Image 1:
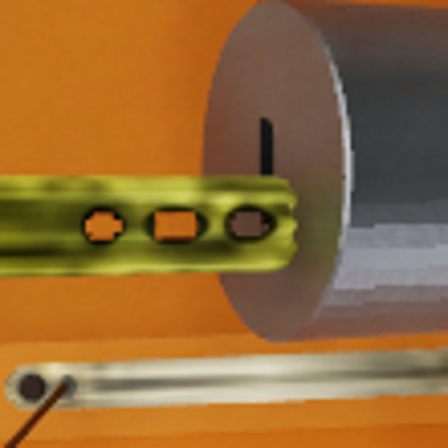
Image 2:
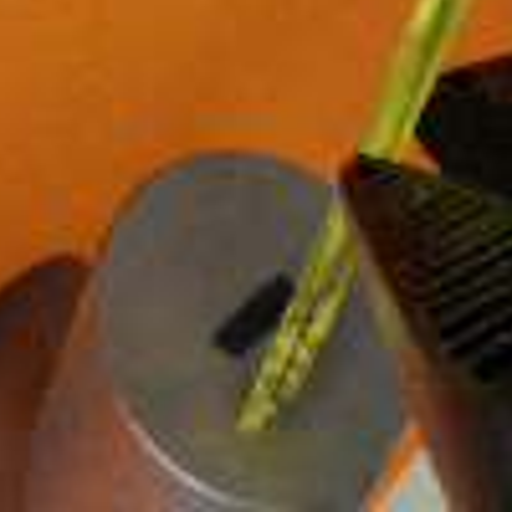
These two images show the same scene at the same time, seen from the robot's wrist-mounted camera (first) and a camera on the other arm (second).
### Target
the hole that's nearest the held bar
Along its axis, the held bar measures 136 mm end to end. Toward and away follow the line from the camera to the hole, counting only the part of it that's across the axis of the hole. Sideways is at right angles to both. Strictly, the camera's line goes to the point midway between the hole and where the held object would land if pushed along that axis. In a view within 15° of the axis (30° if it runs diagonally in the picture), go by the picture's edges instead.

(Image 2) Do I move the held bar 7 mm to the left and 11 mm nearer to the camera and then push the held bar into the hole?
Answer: No. That move goes the wrong way. Shift the held bar 7 mm to the left and 11 mm further from the camera. Then guide it straight in.
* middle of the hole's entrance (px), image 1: [266, 171]
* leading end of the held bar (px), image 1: [294, 224]
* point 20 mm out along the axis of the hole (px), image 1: [140, 171]
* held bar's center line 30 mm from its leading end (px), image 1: [92, 226]
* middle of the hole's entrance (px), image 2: [257, 316]
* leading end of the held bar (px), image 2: [271, 408]
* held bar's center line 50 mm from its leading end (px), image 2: [351, 220]
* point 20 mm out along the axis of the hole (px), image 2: [287, 248]
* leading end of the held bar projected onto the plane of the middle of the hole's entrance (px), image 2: [270, 410]
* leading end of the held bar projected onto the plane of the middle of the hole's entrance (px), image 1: [298, 223]
